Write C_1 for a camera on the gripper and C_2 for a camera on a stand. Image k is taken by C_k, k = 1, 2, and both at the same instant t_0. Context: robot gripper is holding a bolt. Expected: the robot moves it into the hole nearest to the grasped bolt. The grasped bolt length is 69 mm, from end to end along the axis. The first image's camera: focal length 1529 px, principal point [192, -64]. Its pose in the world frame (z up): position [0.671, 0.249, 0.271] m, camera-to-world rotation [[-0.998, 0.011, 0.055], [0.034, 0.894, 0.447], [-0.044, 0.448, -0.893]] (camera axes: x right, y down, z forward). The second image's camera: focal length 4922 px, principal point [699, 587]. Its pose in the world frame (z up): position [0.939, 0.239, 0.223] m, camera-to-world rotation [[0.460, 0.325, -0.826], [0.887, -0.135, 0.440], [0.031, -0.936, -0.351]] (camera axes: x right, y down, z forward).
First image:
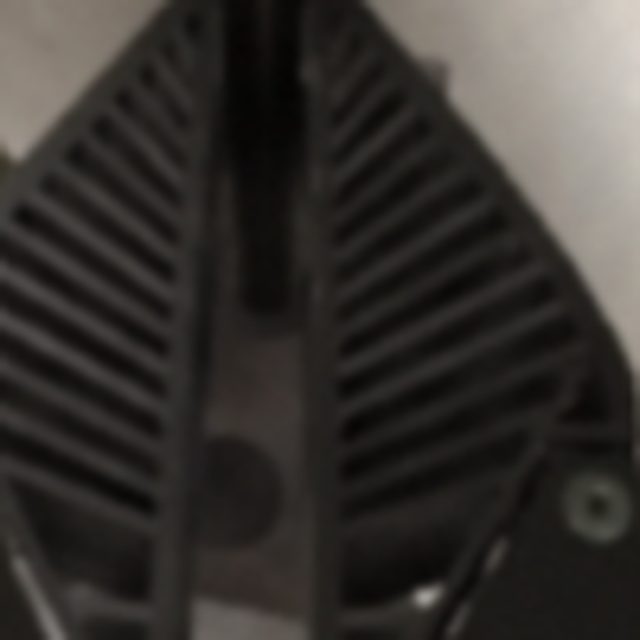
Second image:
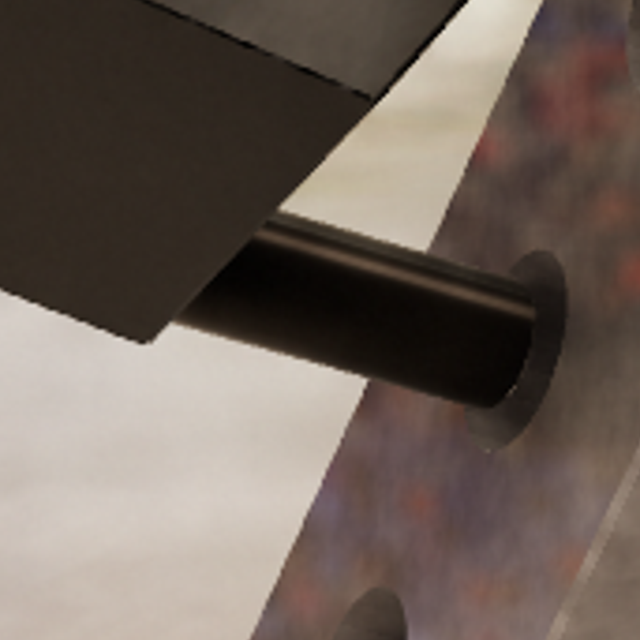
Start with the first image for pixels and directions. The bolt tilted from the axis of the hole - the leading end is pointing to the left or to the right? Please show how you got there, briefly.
Leading end at [266, 285]
50 mm back along its center line: [262, 16]
If it were straight, that would be at [302, 18]
The difference has a component of 39.7 px to the left
At about 10.75 px/mm, that's 39.7 / 10.75 = 3.7 mm
Its rear end leans asin(3.7 / 50) = 4° that way, so its leading end points to the right
=> right
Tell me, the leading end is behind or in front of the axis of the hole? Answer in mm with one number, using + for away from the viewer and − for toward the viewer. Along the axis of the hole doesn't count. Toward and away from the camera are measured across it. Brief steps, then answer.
The first image: leading end at [266, 285], hole at [265, 287]
The second image: leading end at [504, 346], hole at [515, 350]
Let g be the gap along the axis, d the offset away from the first image's camera, and s the offset to the right in the first image
s ≈ 0.1 mm
In the first image it looks 0.3 mm out along the axis: 0.49 g + 0.87 d = 0.3
In the second image it looks 0.7 mm out along the axis: 0.9 g + 0.12 d + 0.41 s = 0.7
Solving: g = 0.7 mm, d = -0.1 mm
=> -0.1
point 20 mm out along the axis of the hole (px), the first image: [277, 196]
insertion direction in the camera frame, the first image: [-0.03, 0.67, 0.74]
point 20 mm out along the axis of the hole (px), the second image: [231, 263]
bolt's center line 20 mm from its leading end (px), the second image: [228, 267]
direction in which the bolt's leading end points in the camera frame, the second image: [0.82, 0.21, 0.53]
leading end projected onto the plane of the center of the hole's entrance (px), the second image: [515, 349]
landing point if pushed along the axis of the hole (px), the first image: [266, 288]
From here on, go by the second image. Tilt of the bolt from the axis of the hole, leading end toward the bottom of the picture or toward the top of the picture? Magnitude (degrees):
up, 1°
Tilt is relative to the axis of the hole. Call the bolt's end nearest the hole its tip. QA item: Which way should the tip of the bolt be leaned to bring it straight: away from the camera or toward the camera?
The tip should be leaned 4° toward the camera.
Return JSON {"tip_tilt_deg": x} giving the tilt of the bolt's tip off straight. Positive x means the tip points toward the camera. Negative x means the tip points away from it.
{"tip_tilt_deg": -4}
